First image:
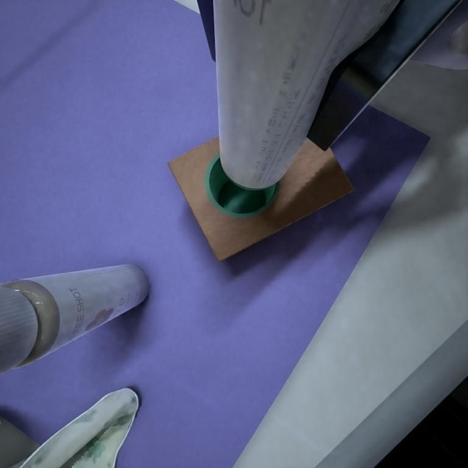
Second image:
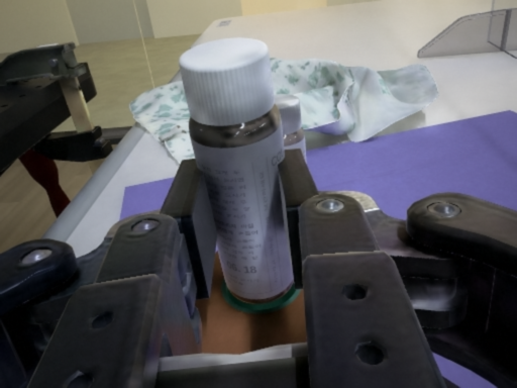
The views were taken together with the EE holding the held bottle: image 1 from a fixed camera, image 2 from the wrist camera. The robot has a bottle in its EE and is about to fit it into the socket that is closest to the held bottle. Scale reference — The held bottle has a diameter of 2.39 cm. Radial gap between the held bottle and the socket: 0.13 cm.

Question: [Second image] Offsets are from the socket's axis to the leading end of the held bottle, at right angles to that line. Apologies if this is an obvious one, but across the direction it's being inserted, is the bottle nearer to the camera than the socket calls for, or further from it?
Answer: nearer

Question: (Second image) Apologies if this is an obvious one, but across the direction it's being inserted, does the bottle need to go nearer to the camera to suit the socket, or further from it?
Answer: further

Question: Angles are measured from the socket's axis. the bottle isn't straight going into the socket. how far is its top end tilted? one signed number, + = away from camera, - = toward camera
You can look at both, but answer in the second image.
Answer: -6°
